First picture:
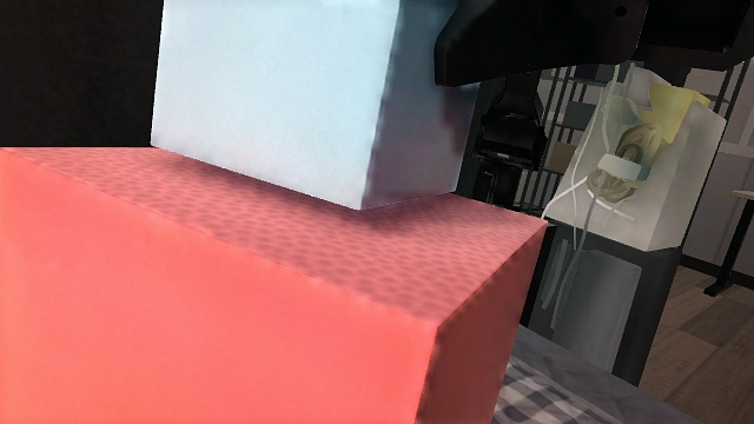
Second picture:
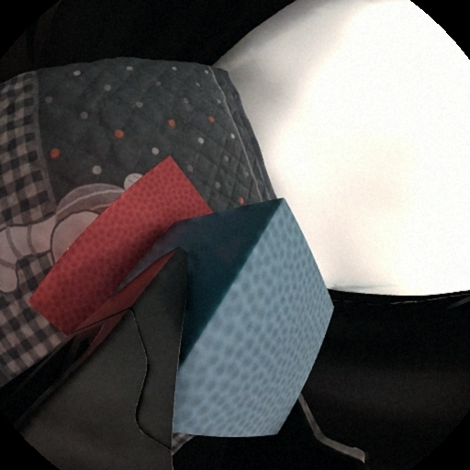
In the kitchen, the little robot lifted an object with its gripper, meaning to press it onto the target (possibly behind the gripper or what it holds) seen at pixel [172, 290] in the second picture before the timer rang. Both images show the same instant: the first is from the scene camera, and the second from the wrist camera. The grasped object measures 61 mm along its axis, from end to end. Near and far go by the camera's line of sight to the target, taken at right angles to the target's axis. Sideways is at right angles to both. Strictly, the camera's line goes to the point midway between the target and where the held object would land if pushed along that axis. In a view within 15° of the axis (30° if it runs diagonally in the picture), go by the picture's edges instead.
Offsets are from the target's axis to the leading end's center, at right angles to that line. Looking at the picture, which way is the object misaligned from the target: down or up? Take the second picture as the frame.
Down
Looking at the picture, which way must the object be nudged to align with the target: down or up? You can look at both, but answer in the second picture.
Up
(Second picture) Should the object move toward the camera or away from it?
toward
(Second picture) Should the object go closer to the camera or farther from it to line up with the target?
Closer
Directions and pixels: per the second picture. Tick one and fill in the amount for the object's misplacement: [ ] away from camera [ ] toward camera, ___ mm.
Away from camera, 4.2 mm
